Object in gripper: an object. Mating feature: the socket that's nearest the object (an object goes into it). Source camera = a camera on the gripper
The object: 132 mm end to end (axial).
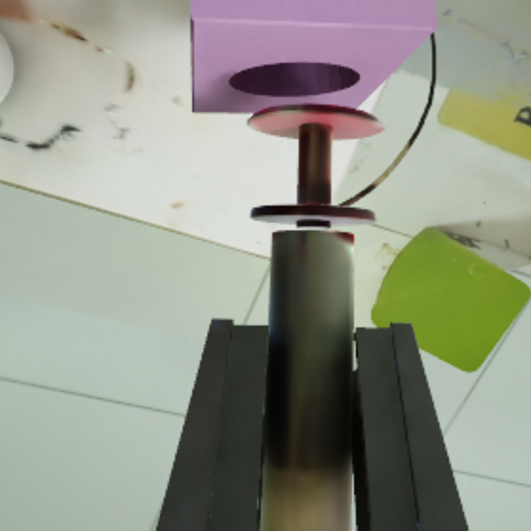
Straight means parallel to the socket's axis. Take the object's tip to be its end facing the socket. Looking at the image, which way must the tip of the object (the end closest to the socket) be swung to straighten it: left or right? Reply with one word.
left

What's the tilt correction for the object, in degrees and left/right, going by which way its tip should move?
5° left

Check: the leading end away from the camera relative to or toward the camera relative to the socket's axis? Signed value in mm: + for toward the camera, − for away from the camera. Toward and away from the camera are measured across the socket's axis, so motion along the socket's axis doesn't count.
8.8

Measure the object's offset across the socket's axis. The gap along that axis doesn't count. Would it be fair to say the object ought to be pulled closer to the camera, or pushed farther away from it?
pushed
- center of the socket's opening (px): (295, 80)
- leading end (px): (316, 117)
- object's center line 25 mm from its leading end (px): (313, 219)
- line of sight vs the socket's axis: 71°
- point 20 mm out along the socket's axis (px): (299, 154)
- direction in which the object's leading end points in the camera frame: [0.02, -0.98, 0.20]
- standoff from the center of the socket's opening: 12.7 mm
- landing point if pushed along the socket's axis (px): (313, 68)
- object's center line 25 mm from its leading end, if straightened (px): (322, 219)
